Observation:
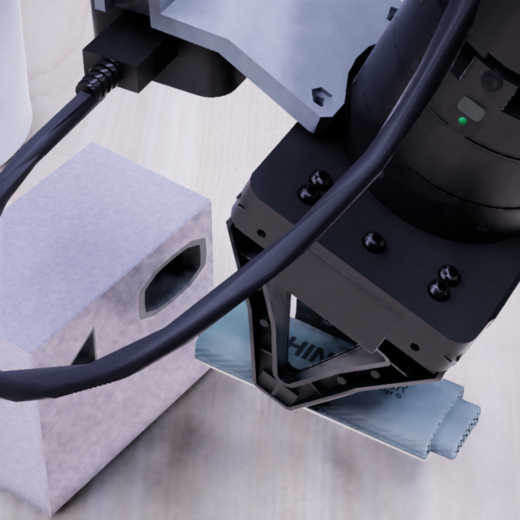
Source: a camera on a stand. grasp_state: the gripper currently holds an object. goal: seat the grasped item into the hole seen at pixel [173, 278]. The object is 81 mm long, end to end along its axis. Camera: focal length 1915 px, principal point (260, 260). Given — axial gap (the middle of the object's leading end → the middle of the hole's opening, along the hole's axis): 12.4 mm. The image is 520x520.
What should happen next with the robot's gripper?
Swing the object's rear end 5° down in the image and 7° closer to the camera, pivoting on its leading end. Shift the object 7.0 mm up in the image and 14.3 mm closer to the camera. Then slide it straight in.
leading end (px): (215, 327)
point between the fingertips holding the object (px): (294, 359)
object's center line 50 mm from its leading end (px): (368, 391)
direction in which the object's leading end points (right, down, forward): [-0.88, -0.35, 0.33]
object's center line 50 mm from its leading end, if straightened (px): (355, 401)
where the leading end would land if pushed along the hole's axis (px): (182, 310)
